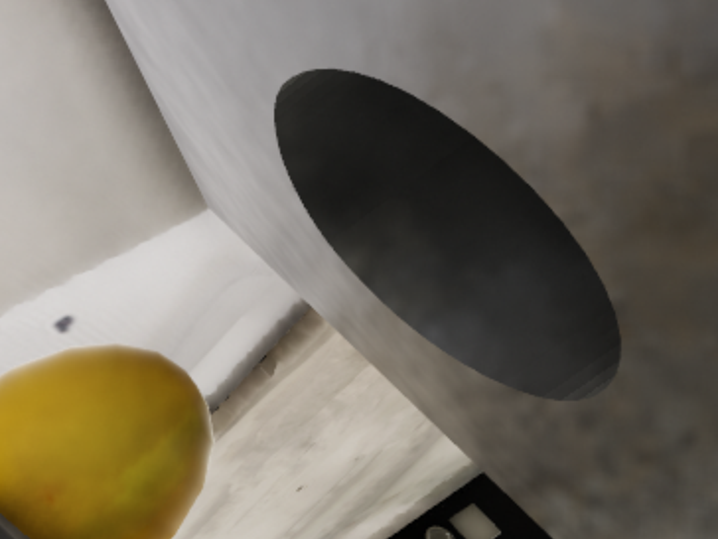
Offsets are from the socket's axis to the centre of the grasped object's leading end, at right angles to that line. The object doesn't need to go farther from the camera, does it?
No, it doesn't.
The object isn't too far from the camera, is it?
Yes, it is.
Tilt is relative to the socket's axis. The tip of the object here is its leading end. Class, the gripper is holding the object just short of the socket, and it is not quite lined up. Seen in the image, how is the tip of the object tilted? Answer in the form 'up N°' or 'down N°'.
down 5°
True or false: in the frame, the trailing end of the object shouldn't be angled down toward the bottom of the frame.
False
